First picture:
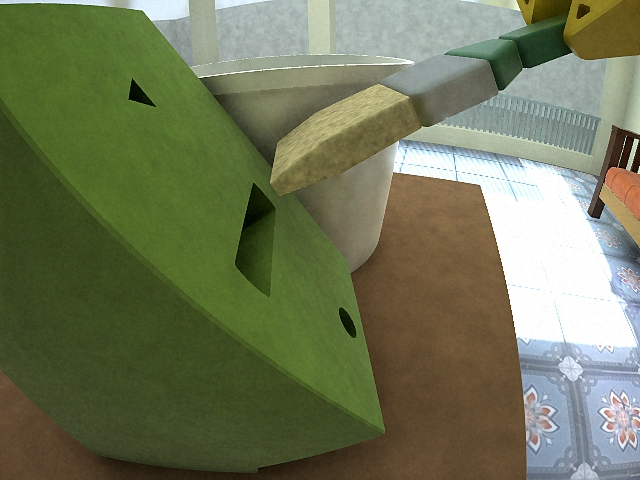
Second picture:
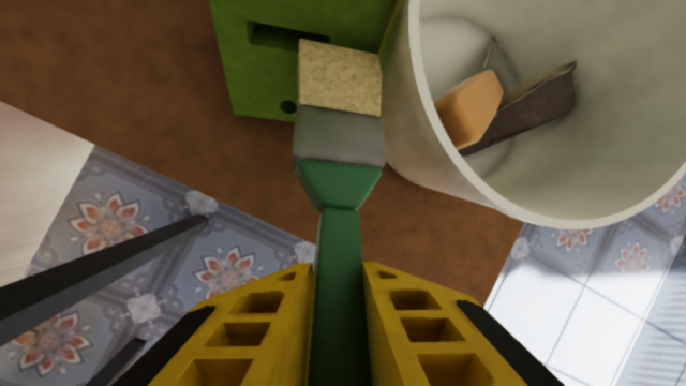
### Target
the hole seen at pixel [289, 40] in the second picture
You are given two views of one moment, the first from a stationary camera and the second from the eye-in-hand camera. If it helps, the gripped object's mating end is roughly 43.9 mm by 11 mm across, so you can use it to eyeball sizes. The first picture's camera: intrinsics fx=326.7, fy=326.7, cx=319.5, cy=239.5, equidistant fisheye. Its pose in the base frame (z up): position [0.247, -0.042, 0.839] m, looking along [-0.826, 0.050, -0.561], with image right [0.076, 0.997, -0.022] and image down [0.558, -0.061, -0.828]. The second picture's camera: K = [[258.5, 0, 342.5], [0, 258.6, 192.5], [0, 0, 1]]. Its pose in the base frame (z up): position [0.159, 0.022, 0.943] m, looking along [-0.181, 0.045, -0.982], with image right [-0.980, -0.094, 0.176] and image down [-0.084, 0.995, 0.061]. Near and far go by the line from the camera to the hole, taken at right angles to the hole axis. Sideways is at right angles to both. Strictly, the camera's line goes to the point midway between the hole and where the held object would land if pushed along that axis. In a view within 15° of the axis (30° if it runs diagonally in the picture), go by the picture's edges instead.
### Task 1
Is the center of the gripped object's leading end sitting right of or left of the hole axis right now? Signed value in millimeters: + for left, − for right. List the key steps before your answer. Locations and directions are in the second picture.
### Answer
Leading end at [339, 50], hole at [289, 40]
Gap along the axis ≈ 8.8 mm
Pushed straight in, it lands at [339, 40]
Its miss has a component of 49.9 px right
Scale that way ≈ 1.81 px/mm
Offset = 49.9 / 1.81 = 27.6 mm
Final answer: -27.6
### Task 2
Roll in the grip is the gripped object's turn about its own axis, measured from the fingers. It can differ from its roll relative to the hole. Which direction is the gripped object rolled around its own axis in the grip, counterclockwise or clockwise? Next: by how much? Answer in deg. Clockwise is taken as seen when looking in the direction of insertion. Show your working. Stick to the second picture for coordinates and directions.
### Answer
Across its leading end, its midline runs from [298, 42] to [377, 58]
Square in the fingers, that would run from [299, 50] to [379, 50]
So it's rolled about 12° clockwise
Final answer: Clockwise, 12°
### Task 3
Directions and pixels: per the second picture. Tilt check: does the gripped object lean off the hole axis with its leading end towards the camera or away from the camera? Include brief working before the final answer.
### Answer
Leading end at [339, 50]
50 mm back along its center line: [338, 124]
If it were straight, that would be at [340, 117]
The difference has a component of 7.0 px away from the camera
At about 1.61 px/mm, that's 7.0 / 1.61 = 4.3 mm
Its back end leans asin(4.3 / 50) = 5° that way, so its leading end points towards the camera
Final answer: Towards
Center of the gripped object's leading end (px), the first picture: [277, 164]
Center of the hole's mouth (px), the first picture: [259, 230]
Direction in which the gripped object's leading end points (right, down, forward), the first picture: [-0.88, 0.44, 0.21]
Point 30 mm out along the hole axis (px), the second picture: [284, 75]
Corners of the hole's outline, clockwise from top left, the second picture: [245, 20], [331, 36], [328, 57], [248, 43]
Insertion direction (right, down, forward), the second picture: [-0.01, -0.87, 0.49]
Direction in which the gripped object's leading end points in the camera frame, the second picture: [0.00, -0.91, 0.41]
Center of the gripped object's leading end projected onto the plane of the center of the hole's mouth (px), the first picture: [257, 178]
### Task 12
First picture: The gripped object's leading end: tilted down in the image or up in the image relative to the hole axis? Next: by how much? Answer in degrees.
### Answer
Up, 5°
